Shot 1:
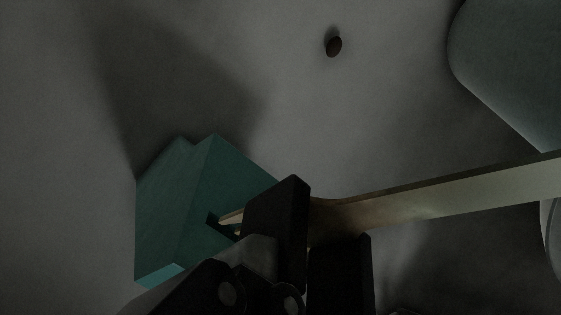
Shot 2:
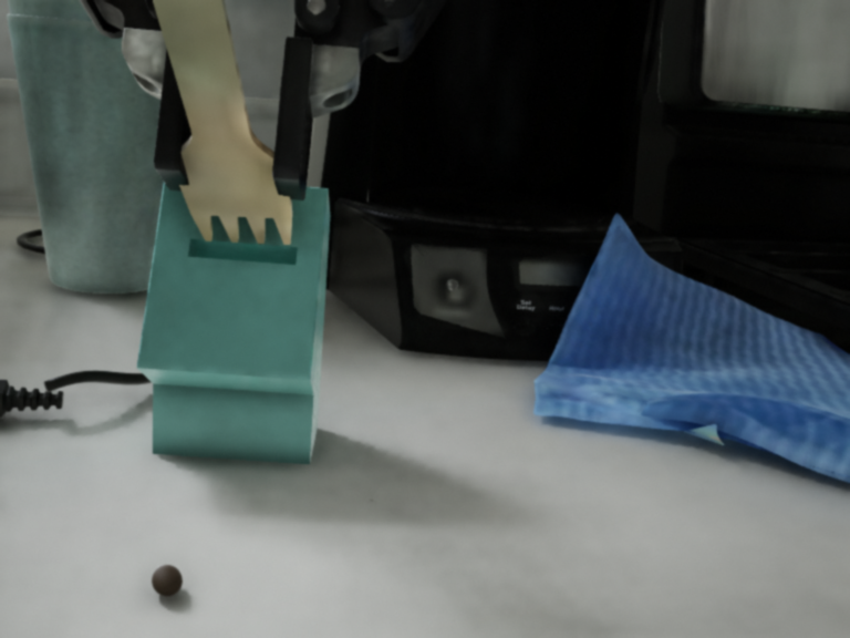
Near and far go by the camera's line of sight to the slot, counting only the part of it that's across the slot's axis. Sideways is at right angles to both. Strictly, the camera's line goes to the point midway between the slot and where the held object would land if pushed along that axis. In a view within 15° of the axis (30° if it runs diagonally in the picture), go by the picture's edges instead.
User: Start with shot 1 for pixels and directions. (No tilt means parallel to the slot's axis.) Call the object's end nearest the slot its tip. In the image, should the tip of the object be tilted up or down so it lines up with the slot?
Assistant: down

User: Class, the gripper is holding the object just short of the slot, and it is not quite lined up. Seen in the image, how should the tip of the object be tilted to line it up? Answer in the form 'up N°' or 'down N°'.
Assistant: down 9°

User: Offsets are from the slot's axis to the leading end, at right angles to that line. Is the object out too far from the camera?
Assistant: No

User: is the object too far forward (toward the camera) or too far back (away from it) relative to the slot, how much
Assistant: too far forward, 2.8 mm

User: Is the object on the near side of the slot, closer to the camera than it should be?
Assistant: Yes

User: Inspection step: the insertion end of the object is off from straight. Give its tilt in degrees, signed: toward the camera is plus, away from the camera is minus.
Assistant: -7°

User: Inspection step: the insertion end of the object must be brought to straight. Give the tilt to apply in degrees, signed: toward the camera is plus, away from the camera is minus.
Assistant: 7°
